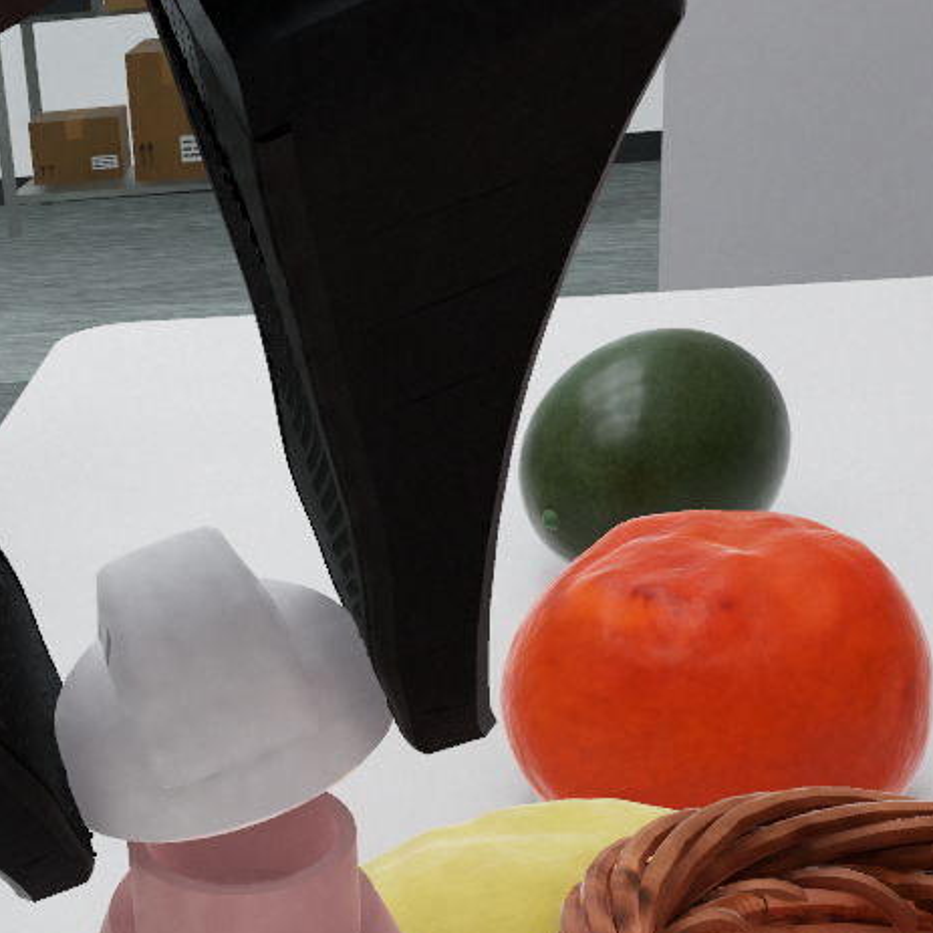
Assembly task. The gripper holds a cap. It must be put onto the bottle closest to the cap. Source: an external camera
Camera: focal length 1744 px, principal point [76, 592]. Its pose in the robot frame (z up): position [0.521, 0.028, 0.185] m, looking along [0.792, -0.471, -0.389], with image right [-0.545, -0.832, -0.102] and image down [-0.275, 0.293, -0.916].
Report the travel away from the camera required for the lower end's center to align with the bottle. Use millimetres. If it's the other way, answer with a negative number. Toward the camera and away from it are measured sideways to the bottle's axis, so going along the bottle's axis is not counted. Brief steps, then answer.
Lower end at [234, 757], bottle at [240, 831]
Gap along the axis ≈ 4.7 mm
Pushed straight on, it lands at [238, 806]
Its miss has a component of 25.1 px farther from the camera
Scale that way ≈ 6.14 px/mm
Offset = 25.1 / 6.14 = 4.1 mm
So: -4.1
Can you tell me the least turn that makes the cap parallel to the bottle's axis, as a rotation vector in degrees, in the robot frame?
[9, -12, 0]
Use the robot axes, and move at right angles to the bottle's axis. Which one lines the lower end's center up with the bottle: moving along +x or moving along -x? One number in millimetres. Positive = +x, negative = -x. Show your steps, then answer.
Move right ≈ 0.0 mm, along [-0.59, -0.81, 0.00]
Move farther from the camera ≈ -4.1 mm, along [0.81, -0.59, 0.00]
x: 0.0 × -0.59 + -4.1 × 0.81 = -3.3 mm
So: -3.3
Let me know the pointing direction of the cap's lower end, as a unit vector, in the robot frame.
[-0.20, -0.16, -0.97]
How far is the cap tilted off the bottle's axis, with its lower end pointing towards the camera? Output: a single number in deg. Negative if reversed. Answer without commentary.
4
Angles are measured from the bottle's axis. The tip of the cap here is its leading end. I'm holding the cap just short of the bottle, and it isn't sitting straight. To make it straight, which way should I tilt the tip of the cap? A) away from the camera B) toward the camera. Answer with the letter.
A
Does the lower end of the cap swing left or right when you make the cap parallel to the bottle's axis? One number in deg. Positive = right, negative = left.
-14
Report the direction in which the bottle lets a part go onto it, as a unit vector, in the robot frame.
[0.00, 0.00, -1.00]
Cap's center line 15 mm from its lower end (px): [176, 598]
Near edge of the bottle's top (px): [245, 895]
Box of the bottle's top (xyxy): [125, 774, 357, 895]
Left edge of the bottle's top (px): [125, 838]
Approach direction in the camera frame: [0.10, 0.92, 0.39]
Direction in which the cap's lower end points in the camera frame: [0.34, 0.89, 0.29]
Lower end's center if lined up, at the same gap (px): [236, 781]
